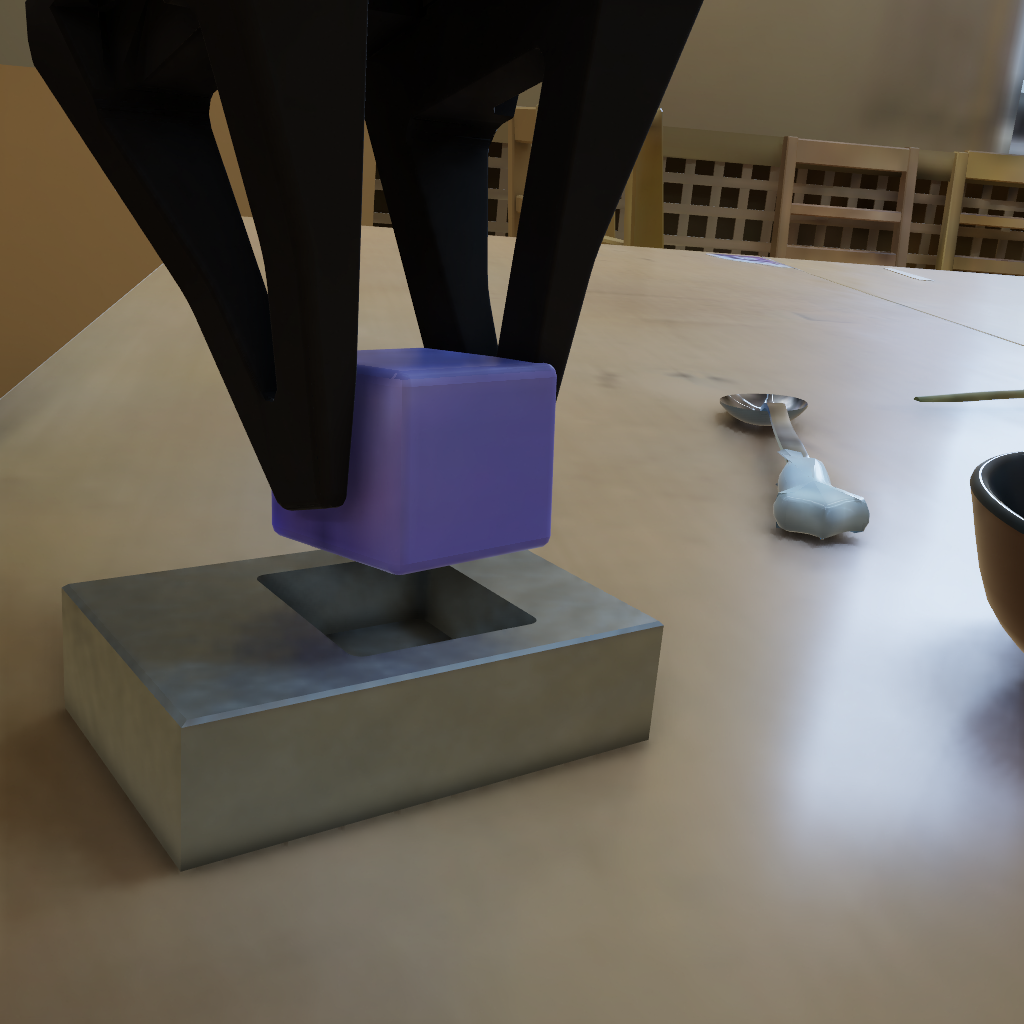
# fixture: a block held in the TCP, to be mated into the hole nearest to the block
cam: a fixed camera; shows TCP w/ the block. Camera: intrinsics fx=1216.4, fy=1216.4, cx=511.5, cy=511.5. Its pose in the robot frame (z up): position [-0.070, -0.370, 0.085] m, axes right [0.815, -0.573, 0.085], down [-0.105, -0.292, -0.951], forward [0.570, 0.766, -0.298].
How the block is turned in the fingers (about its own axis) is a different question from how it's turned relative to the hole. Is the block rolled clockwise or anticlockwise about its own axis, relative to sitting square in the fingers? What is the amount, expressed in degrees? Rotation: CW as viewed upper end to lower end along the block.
Anticlockwise, 8°

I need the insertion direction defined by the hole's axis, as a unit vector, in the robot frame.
[0.00, 0.00, -1.00]

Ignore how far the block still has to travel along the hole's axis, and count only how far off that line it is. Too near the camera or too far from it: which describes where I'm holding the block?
Too far from it.

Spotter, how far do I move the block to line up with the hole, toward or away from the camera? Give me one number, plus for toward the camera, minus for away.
+0.6 mm

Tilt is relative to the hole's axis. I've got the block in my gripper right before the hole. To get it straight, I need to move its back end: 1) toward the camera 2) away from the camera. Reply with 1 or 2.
1

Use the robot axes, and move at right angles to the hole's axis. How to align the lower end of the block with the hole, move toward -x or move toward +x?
-x

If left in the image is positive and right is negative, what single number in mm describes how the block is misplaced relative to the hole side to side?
-1.8 mm

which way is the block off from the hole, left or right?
right

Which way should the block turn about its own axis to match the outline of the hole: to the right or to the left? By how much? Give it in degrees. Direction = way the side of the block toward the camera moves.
Left, 8°

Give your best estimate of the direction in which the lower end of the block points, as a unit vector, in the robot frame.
[-0.01, -0.11, -0.99]

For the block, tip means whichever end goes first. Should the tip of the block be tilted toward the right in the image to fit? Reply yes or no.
no

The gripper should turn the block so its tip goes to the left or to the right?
So the tip goes to the left.

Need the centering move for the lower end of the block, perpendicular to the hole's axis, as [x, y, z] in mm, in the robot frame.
[-1.9, 0.4, 0.0]

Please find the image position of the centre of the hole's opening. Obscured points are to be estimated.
[394, 598]

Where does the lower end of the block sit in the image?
[410, 541]

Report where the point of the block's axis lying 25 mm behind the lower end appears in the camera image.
[412, 366]

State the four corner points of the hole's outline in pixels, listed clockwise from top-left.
[252, 576], [426, 551], [542, 621], [354, 658]

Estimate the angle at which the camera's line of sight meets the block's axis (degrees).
76°

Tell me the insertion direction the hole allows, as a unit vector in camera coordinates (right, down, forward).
[-0.09, 0.95, 0.30]

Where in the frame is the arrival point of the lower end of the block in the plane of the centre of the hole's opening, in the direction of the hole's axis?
[406, 597]

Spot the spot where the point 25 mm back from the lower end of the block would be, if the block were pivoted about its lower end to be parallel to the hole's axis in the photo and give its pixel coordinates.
[421, 369]
